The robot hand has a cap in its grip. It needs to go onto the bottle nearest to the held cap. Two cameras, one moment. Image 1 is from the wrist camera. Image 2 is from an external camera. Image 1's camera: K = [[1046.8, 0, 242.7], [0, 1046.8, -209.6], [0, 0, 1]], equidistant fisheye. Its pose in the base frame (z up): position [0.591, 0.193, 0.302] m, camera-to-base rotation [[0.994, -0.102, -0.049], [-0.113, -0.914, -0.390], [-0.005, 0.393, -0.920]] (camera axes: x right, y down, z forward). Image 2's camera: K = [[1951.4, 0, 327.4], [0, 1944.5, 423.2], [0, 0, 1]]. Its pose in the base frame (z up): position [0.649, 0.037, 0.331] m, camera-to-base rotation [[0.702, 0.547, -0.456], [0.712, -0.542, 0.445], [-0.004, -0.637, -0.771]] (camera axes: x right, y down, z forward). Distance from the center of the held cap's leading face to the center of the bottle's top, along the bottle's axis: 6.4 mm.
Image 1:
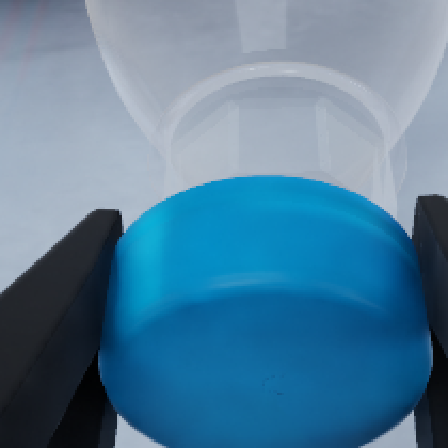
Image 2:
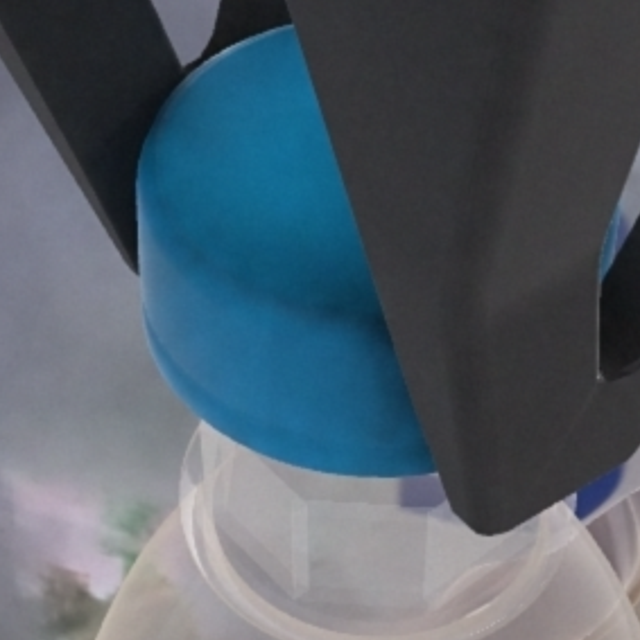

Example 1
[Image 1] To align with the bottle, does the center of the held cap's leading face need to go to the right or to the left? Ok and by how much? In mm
right, 2 mm
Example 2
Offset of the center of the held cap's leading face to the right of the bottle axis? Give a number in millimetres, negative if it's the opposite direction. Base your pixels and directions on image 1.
-2
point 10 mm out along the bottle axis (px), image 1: [282, 312]
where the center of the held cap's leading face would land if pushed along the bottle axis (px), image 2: [370, 364]
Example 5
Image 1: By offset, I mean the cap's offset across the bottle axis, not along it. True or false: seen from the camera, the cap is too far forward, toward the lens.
True
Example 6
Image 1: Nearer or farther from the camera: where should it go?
farther
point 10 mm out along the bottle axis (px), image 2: [382, 288]
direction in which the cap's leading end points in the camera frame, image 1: [0.00, -0.36, 0.93]
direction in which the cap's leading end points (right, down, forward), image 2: [-0.02, 0.65, 0.76]
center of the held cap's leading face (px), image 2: [371, 305]
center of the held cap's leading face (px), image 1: [264, 283]
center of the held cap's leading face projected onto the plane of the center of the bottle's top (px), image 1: [263, 240]
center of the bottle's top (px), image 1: [280, 243]
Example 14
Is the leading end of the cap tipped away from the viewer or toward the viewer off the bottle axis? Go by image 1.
away
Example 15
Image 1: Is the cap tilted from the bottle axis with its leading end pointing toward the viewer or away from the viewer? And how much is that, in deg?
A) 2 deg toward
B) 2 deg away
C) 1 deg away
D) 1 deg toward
B
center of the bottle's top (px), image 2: [379, 382]
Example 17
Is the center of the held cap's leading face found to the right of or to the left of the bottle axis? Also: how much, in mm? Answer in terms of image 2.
left, 1 mm
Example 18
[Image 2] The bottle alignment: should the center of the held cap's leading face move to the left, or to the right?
right
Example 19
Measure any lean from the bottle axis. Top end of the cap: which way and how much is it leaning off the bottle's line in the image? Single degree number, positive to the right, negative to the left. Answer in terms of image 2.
2°
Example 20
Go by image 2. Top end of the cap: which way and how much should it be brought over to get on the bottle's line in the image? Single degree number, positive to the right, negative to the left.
-2°
